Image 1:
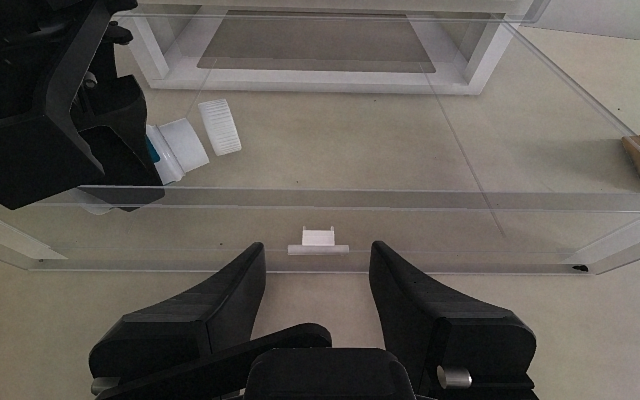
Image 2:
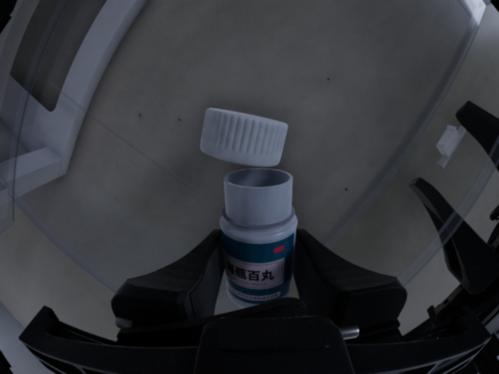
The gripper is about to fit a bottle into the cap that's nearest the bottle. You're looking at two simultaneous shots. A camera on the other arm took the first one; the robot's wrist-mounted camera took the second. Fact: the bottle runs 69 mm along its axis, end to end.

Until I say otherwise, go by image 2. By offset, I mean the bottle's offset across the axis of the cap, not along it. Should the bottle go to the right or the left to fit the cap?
It should go to the left.
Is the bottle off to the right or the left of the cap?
It's off to the right.
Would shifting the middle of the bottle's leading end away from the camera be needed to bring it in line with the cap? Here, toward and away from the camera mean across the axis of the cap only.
yes
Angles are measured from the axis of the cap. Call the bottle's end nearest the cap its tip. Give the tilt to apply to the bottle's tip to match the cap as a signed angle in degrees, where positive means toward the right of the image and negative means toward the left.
+13°
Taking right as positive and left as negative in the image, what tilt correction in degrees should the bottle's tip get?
13°
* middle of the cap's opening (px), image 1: [208, 130]
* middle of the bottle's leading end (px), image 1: [197, 140]
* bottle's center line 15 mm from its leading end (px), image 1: [174, 149]
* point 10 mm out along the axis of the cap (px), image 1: [193, 134]
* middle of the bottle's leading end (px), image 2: [258, 176]
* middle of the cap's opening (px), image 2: [239, 154]
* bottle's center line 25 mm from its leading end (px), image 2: [258, 225]
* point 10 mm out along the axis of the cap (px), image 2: [235, 175]
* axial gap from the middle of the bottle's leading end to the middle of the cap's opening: 0.80 cm
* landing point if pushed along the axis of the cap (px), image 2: [262, 159]
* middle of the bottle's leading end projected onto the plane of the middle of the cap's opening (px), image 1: [209, 137]
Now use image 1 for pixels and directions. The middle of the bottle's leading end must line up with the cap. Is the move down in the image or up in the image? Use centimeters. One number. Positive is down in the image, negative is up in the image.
-0.46
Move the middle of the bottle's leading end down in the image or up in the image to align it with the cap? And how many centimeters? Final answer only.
0.46 cm up
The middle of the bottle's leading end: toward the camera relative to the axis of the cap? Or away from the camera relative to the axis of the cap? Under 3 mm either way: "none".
toward
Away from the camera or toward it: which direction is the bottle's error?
Toward the camera.
